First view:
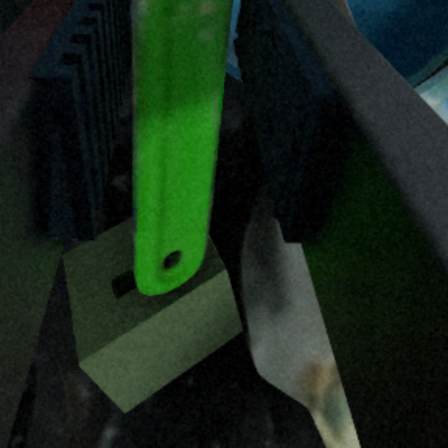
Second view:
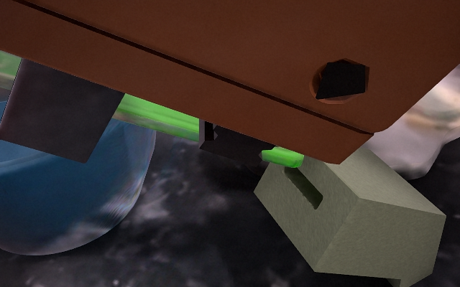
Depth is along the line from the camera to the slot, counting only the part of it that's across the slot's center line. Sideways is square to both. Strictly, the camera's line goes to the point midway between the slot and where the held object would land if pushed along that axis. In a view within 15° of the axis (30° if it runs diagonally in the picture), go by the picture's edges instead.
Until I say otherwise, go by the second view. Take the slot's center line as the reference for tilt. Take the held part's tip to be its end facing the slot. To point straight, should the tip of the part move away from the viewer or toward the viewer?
away

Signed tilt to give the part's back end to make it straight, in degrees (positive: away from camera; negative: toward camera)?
-18°

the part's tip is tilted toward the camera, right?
yes

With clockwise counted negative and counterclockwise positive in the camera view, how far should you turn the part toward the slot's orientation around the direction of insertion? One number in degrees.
-3°

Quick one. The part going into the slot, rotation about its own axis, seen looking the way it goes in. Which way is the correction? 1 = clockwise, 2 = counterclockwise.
1

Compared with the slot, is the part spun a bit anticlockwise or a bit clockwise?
anticlockwise

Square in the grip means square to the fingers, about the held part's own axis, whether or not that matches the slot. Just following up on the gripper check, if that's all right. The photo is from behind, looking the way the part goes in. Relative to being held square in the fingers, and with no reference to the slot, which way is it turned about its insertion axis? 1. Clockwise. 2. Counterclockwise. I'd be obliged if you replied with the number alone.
2

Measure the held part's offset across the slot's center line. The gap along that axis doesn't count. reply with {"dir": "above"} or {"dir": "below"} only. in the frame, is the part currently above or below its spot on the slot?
{"dir": "above"}

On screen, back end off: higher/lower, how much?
Higher, 3°

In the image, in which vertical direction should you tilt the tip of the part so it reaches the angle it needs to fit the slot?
Up

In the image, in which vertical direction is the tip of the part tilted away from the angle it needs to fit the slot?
Down
